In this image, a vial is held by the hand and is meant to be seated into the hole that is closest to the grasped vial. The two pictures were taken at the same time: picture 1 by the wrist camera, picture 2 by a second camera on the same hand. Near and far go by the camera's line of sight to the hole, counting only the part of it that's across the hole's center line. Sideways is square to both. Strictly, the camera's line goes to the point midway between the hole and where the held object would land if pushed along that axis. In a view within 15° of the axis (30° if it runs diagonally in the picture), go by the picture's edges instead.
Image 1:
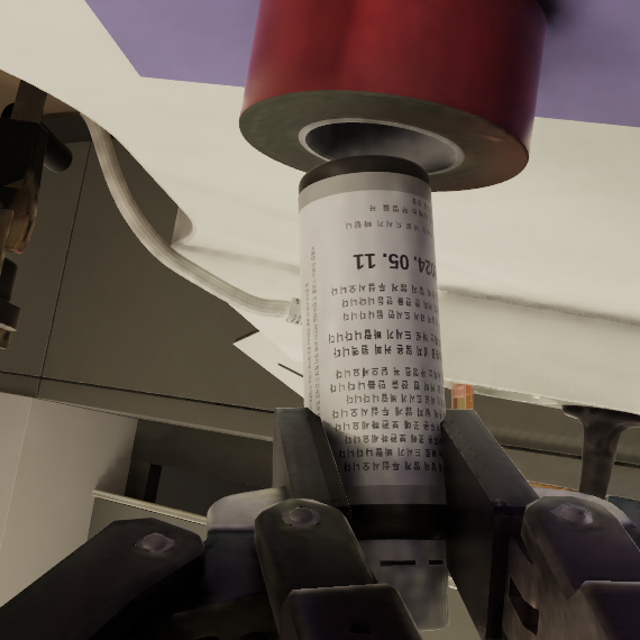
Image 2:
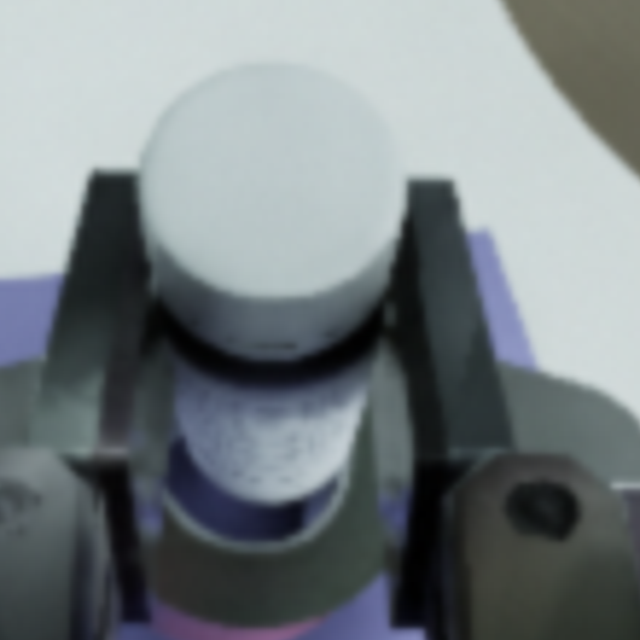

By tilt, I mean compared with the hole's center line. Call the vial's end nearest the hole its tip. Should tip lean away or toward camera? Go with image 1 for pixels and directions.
toward
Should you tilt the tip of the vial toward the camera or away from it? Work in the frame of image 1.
toward
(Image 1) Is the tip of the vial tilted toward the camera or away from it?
away
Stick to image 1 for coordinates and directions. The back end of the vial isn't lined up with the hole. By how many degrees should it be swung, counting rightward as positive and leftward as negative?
-11°
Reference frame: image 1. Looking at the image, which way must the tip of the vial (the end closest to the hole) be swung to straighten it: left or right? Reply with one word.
right
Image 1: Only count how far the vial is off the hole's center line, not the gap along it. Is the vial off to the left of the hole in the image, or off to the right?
It's off to the left.
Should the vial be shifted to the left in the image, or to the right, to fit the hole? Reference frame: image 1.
It should be shifted to the right.
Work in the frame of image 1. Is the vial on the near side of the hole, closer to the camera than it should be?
No
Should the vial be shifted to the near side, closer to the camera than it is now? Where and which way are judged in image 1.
Yes
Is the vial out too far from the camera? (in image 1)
Yes
